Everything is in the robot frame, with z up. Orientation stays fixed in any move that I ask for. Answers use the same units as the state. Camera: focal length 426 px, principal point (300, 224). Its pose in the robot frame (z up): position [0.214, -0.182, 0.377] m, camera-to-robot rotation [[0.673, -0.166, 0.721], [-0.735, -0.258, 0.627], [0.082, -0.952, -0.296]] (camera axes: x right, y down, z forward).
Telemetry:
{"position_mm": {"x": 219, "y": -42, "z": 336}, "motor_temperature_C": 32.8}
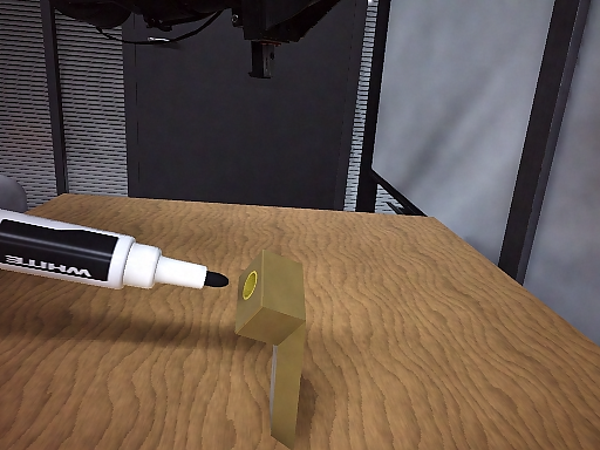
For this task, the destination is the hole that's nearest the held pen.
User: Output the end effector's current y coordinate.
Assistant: -42 mm
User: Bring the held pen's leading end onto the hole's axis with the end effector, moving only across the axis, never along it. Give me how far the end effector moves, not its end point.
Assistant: {"x": 1, "y": 2, "z": 0}
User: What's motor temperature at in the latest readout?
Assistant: 32.8 C
